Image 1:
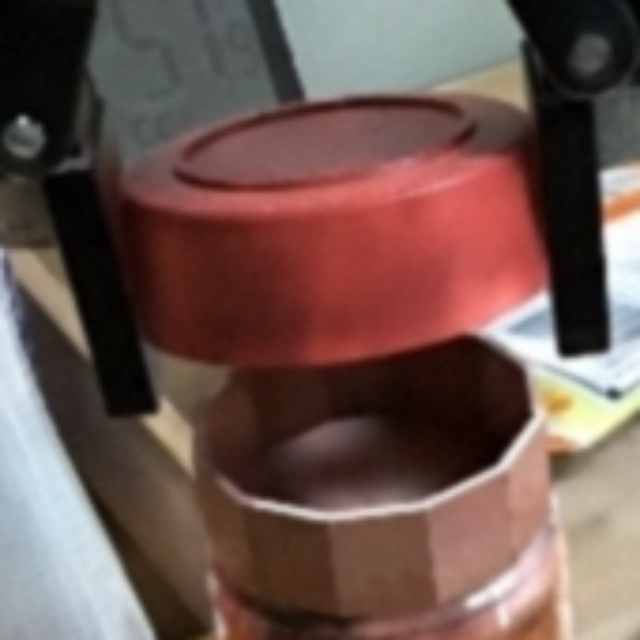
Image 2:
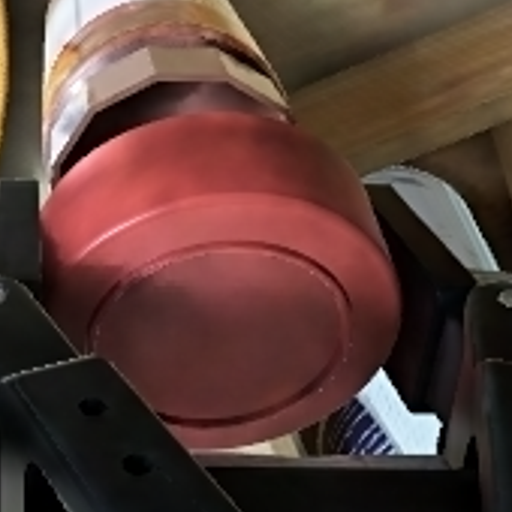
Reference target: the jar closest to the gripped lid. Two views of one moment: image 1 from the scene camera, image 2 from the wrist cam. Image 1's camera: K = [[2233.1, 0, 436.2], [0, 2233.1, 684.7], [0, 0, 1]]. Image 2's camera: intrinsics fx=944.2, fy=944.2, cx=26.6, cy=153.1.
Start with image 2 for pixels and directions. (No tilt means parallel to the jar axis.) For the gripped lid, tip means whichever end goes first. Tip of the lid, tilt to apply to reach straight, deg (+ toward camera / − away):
-12°
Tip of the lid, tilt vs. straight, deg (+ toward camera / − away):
12°
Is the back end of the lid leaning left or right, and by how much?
Left, 4°
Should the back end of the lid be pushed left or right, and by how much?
Right, 4°
